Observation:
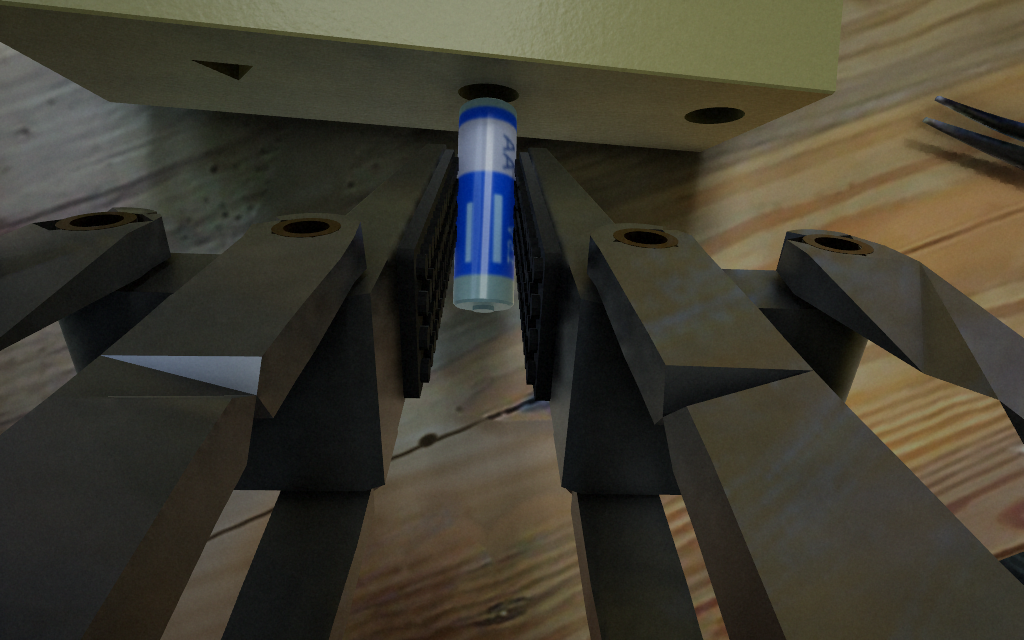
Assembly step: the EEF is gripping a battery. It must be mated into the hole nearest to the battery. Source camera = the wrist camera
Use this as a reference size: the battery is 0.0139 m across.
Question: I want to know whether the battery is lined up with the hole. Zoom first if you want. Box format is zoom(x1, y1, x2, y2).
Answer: zoom(330, 50, 640, 360)
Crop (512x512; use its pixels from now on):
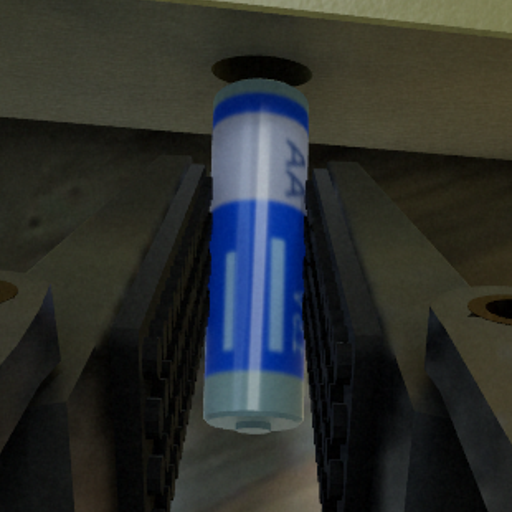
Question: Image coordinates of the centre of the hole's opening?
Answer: [262, 73]
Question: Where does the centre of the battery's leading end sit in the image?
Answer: [261, 102]
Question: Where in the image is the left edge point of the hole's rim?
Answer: [211, 69]
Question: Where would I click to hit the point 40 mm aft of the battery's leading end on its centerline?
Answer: [254, 367]
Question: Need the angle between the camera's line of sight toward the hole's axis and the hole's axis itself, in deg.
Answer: 72.3°
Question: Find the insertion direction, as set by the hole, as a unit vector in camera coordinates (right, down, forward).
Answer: [0.04, -1.00, -0.08]
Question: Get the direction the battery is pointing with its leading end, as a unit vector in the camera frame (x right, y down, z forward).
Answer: [0.02, -0.99, 0.15]
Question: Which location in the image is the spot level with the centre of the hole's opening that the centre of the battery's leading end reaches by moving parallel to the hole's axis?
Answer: [262, 73]
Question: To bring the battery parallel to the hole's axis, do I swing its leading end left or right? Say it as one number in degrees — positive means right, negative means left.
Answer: 0.7
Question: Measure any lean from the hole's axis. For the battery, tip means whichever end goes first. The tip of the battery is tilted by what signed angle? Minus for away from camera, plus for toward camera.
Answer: -12.9°
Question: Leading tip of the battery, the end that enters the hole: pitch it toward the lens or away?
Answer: Toward the lens
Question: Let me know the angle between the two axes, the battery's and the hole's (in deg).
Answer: 13.0°
